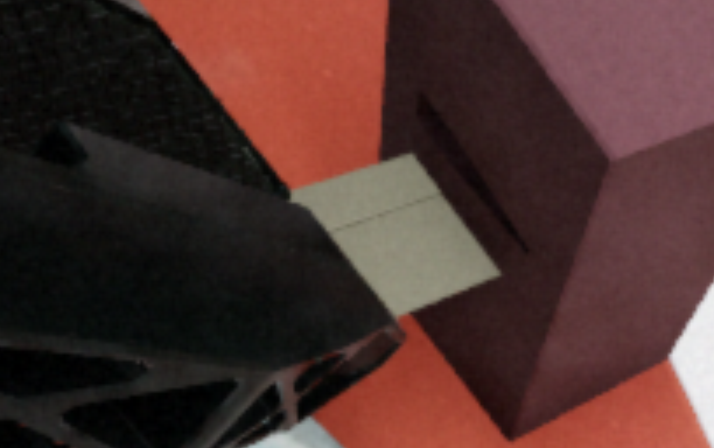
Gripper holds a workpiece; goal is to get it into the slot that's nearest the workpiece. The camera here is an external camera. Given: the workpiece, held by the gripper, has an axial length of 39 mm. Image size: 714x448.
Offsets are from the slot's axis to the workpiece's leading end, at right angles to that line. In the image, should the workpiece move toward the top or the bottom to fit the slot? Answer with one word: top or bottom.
top
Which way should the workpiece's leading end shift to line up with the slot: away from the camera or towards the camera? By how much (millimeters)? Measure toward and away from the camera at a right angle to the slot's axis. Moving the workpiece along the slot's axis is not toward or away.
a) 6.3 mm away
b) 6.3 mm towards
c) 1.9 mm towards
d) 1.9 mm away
b
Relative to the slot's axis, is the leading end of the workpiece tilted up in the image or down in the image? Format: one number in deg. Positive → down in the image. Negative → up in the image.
+0.5
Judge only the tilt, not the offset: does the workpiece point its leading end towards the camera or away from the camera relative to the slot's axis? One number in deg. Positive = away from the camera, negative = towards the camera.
+0.8
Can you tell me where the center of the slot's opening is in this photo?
[473, 178]
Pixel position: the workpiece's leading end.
[456, 215]
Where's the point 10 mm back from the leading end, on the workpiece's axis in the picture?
[391, 238]
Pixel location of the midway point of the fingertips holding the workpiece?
[325, 261]
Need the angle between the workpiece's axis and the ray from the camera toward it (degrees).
64.2
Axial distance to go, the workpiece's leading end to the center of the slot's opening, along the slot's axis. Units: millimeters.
1.5 mm
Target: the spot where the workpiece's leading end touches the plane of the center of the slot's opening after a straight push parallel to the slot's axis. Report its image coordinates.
[466, 211]
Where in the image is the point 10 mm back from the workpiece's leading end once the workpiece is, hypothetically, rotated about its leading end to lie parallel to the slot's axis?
[391, 239]
